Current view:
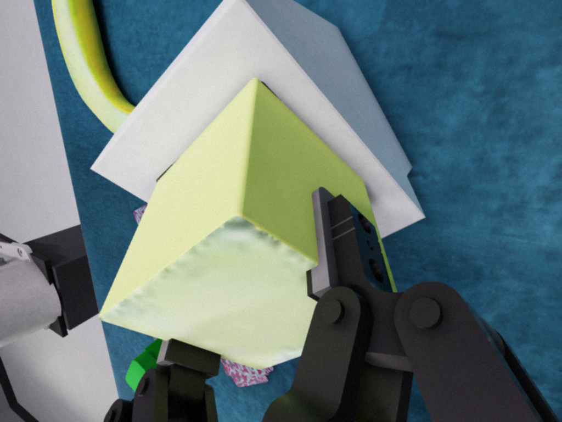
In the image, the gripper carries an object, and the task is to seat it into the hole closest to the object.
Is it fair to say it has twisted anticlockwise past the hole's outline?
Yes
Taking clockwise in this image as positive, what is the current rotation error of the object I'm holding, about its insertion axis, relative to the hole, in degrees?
-3°
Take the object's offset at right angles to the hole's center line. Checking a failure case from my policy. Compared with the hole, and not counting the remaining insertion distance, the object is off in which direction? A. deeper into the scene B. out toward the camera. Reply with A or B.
B
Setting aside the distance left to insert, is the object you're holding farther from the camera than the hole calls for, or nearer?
Nearer
